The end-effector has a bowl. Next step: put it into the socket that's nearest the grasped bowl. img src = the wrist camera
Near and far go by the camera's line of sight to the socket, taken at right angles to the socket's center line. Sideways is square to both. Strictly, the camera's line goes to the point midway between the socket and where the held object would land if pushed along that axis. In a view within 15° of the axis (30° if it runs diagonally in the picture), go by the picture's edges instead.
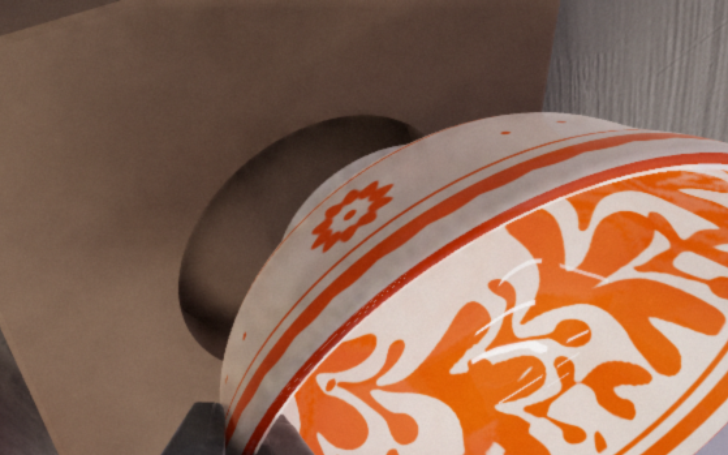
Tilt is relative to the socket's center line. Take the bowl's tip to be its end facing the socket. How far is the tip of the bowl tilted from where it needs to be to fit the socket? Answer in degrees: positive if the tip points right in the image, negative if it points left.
+4.0°

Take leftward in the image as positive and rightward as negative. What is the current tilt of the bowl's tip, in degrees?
-4.0°

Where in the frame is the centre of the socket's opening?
[321, 255]

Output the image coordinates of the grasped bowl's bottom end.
[378, 239]

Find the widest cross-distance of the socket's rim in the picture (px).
309

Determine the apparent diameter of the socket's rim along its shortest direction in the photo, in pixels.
210

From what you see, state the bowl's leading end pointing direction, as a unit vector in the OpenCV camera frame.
[-0.33, -0.65, 0.68]

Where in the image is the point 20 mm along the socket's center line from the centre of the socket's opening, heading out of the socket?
[363, 307]

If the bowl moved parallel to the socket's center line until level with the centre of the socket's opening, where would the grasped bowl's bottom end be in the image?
[360, 221]

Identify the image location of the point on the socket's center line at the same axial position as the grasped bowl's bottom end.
[337, 275]
